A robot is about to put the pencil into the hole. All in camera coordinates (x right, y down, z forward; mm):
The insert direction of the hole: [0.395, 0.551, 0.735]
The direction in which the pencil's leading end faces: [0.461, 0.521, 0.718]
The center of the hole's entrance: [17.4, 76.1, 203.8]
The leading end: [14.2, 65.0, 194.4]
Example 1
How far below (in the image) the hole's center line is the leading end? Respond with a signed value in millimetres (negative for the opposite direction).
-3.2
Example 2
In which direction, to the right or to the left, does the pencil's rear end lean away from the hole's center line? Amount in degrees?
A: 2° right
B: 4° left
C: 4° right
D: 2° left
B
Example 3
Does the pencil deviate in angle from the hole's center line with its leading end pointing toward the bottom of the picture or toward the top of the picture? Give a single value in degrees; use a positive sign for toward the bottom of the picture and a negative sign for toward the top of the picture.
-1
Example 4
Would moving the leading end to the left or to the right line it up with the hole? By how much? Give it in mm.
2.7 mm left
